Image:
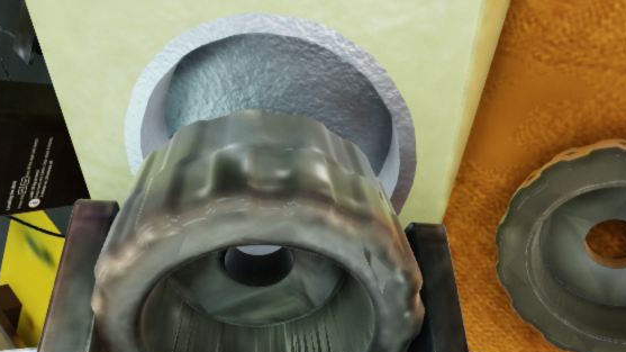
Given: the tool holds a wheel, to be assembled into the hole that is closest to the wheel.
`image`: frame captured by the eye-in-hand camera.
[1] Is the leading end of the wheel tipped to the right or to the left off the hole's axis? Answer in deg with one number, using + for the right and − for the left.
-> -9

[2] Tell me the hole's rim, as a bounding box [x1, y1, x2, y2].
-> [140, 32, 399, 263]

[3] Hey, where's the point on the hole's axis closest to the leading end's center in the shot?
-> (258, 200)

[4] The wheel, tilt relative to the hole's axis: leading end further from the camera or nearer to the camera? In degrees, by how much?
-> 3° further

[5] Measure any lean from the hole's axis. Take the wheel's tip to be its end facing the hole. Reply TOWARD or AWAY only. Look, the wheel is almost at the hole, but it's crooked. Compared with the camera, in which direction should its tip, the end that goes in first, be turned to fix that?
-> TOWARD

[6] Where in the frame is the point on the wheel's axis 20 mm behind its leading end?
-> (259, 293)

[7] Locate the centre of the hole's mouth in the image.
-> (267, 166)

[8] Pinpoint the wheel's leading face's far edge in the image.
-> (236, 318)

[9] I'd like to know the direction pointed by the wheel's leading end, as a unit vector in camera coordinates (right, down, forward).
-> [-0.06, -0.56, 0.83]

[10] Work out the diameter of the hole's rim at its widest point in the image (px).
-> 261

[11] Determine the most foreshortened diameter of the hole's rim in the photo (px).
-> 226

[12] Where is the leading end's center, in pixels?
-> (258, 230)

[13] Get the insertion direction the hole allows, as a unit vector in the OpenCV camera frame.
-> [0.10, -0.56, 0.82]

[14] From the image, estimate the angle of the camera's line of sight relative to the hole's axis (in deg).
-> 31

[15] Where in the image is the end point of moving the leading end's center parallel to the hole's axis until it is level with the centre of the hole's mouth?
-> (267, 194)

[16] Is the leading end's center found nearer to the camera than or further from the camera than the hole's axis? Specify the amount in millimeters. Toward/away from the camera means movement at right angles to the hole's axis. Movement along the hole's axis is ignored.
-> 8.2 mm further
